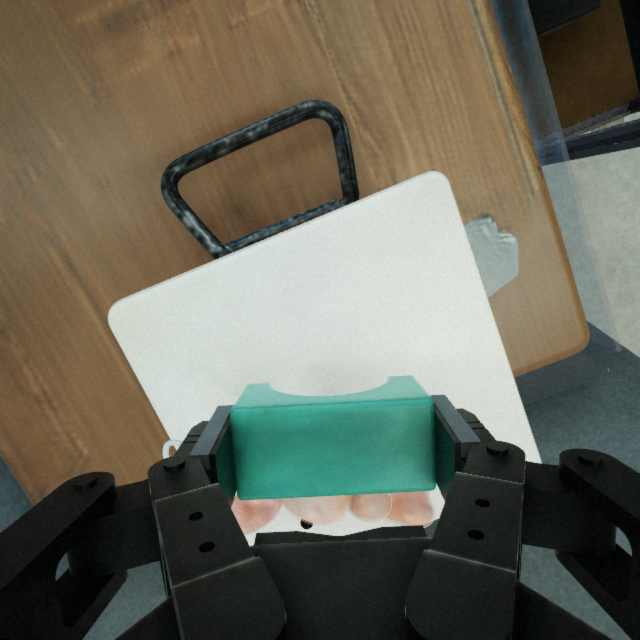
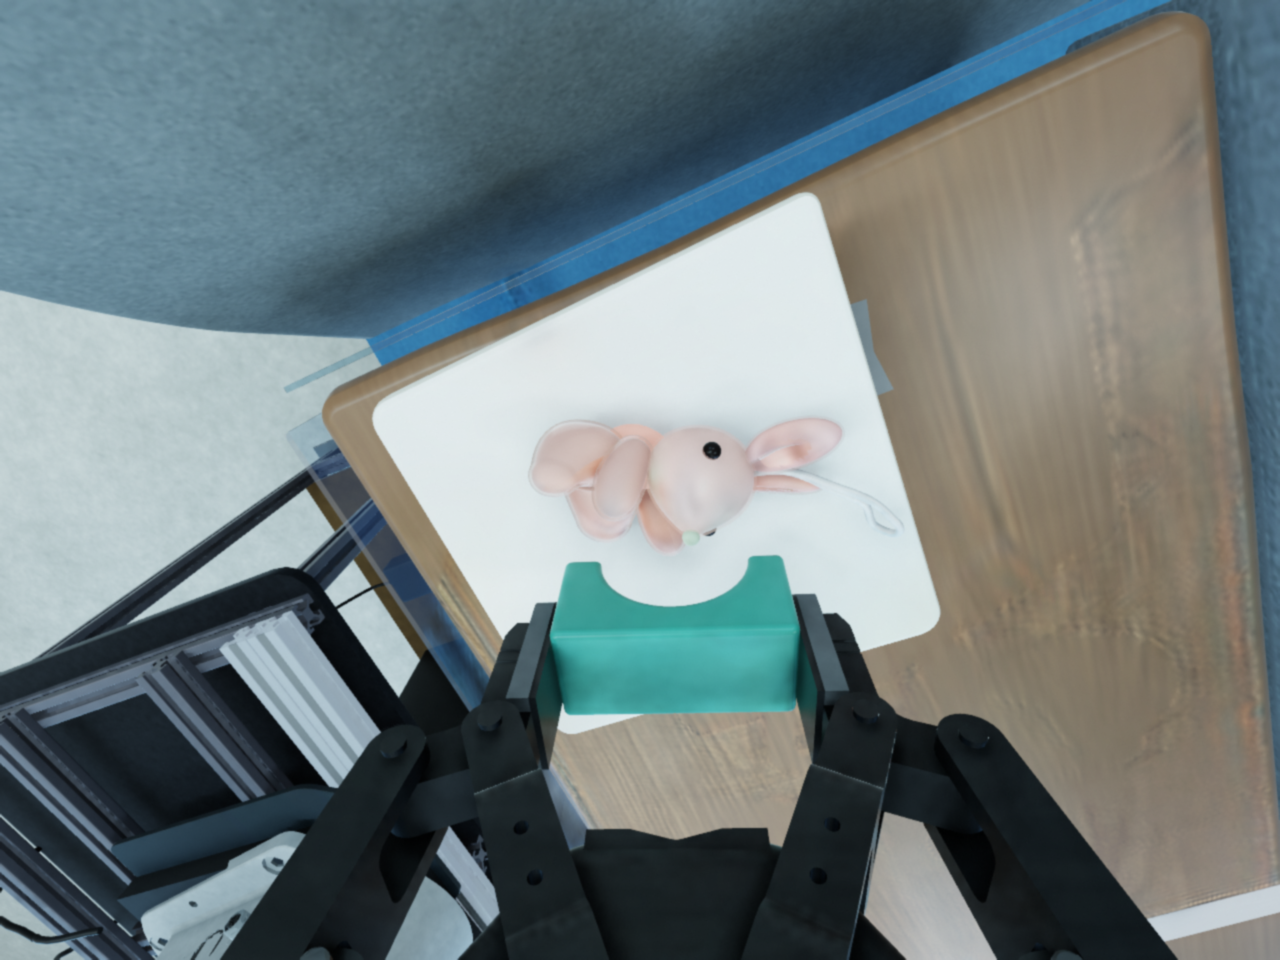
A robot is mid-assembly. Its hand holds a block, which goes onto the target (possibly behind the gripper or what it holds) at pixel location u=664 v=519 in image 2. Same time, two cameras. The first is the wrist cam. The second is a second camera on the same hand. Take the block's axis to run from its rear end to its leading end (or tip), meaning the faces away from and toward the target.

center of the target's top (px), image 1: (337, 403)
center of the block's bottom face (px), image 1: (331, 417)
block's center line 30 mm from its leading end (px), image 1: (334, 451)
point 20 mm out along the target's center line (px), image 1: (339, 424)
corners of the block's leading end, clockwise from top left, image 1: (245, 383), (413, 373), (416, 451), (251, 460)
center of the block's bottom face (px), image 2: (675, 596)
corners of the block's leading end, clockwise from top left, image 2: (565, 559), (782, 552), (778, 631), (578, 636)
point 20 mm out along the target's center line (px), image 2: (663, 549)
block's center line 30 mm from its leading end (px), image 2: (675, 676)
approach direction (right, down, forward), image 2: [0.05, -0.39, 0.92]
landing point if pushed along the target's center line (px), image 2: (675, 542)
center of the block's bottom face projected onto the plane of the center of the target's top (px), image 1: (328, 384)

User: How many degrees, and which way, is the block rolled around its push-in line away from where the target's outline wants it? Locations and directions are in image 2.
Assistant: 19° clockwise.

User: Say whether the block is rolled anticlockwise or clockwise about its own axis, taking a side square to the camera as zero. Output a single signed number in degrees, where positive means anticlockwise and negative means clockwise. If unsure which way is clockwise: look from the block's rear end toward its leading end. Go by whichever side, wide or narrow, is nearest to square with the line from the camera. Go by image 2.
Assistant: 2

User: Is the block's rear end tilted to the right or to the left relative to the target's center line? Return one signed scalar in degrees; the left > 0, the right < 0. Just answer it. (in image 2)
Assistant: -1

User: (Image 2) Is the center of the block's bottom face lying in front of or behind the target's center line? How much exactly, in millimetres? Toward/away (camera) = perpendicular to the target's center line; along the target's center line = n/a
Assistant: behind, 8.5 mm

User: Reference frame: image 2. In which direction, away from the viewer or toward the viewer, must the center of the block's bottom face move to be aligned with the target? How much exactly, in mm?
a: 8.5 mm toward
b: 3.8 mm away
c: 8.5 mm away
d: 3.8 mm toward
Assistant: a

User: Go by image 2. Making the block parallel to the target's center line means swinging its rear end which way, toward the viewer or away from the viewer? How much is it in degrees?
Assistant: toward, 7°

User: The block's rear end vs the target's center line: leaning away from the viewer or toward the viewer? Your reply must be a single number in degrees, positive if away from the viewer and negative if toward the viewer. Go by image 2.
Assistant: 7
